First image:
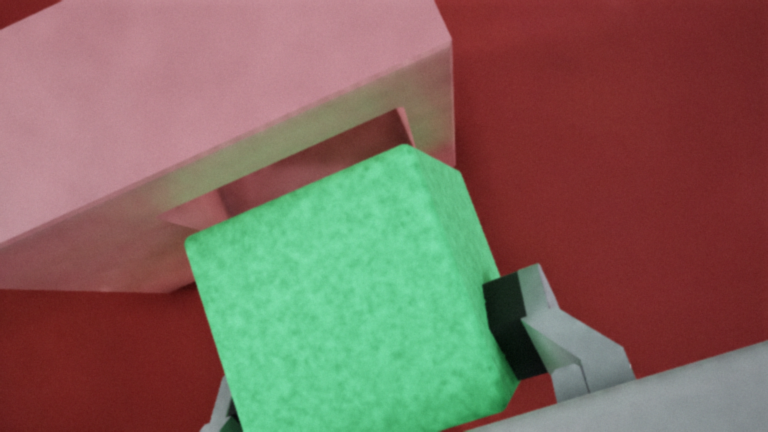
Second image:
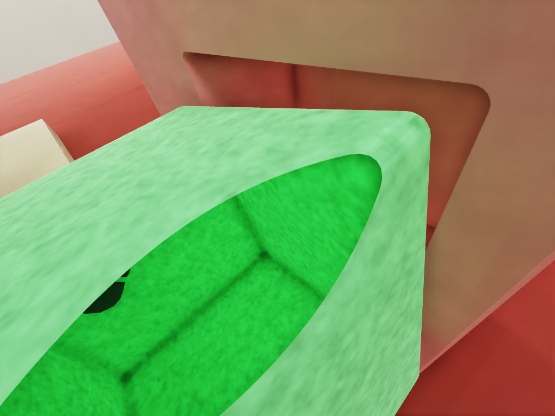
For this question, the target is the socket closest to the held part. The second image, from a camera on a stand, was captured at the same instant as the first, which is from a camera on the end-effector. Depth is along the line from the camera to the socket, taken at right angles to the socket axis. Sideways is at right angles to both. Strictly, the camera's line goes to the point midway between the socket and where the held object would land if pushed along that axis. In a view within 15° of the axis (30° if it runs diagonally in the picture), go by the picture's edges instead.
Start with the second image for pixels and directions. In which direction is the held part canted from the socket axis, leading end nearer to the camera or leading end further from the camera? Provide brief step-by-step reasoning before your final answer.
Leading end at (295, 227)
30 mm back along its center line: (180, 329)
If it were straight, that would be at (183, 336)
The difference has a component of 1.3 px further from the camera
At about 1.0 px/mm, that's 1.3 / 1.0 = 1.3 mm
Its tail end leans asin(1.3 / 30) = 2° that way, so its leading end points nearer to the camera
Final answer: Nearer
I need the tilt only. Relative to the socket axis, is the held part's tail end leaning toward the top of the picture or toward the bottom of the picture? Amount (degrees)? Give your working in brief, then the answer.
Leading end at (295, 227)
30 mm back along its center line: (180, 329)
If it were straight, that would be at (183, 336)
The difference has a component of 6.9 px toward the top of the picture
At about 5.59 px/mm, that's 6.9 / 5.59 = 1.2 mm
Its tail end leans asin(1.2 / 30) = 2° that way, so its leading end points toward the bottom of the picture
Final answer: Up, 2°
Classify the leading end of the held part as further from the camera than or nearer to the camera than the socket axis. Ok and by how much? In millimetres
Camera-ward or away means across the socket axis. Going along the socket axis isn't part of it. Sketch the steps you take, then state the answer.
The second image: leading end at (295, 227), socket at (294, 195)
The first image: leading end at (335, 199), socket at (306, 184)
Let g be the gap along the axis, d the offset away from the second image's camera, and s the offset downward in the second image
s ≈ 5.7 mm
In the second image it looks 4.7 mm out along the axis: 0.88 g + 0.48 d - 0.03 s = 4.7
In the first image it looks 5.2 mm across the axis (right is positive): -0.46 d + 0.89 s = 5.2
Solving: g = 5.7 mm, d = -0.3 mm
Final answer: Nearer, 0.3 mm
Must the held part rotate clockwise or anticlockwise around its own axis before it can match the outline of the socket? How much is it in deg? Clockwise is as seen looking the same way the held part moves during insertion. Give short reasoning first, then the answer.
Across its leading end, its midline runs from (234, 194) to (427, 301)
Matched to the socket, that would run from (227, 179) to (422, 318)
So it's rolled about 12° anticlockwise
Final answer: Clockwise, 12°
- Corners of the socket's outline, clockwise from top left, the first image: (152, 217), (403, 105), (419, 160), (238, 240)
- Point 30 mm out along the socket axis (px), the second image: (189, 288)
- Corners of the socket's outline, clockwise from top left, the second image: (180, 50), (499, 87), (394, 320), (248, 219)
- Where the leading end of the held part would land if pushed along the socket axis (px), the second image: (311, 212)
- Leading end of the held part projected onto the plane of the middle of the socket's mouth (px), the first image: (326, 179)
